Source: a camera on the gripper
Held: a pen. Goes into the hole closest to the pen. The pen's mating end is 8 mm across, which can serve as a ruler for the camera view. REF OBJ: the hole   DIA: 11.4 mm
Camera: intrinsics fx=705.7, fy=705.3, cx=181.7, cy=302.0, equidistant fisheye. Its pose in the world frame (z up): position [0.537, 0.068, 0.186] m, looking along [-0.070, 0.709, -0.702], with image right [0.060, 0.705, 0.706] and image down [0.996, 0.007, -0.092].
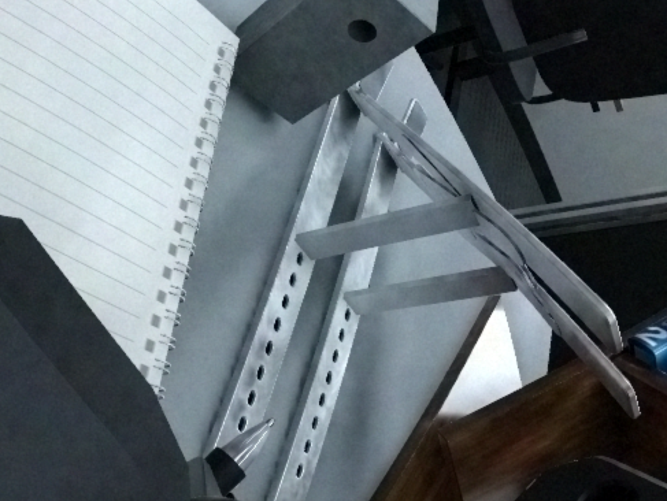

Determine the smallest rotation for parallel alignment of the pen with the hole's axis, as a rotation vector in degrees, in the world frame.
[-11, -19, 18]
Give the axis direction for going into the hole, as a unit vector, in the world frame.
[-0.87, 0.50, 0.00]
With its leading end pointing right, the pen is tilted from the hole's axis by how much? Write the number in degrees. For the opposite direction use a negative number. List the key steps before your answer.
Leading end at [274, 418]
10 mm back along its center line: [248, 444]
If it were straight, that would be at [264, 453]
The difference has a component of 18.0 px left
At about 3.8 px/mm, that's 18.0 / 3.8 = 4.7 mm
Its rear end leans asin(4.7 / 10) = 28° that way, so its leading end points right
So: 28
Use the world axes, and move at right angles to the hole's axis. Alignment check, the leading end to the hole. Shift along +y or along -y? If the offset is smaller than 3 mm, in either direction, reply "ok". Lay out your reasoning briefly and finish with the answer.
Move right ≈ -2.4 mm, along [0.32, 0.56, 0.76]
Move to the far side ≈ -0.8 mm, along [0.38, 0.66, -0.64]
y: -2.4 × 0.56 + -0.8 × 0.66 = -1.9 mm
So: ok
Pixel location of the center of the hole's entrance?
[361, 31]
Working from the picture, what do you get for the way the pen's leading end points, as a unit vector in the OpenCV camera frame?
[0.71, -0.64, 0.28]
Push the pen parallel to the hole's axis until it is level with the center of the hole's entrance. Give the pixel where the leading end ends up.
[367, 34]
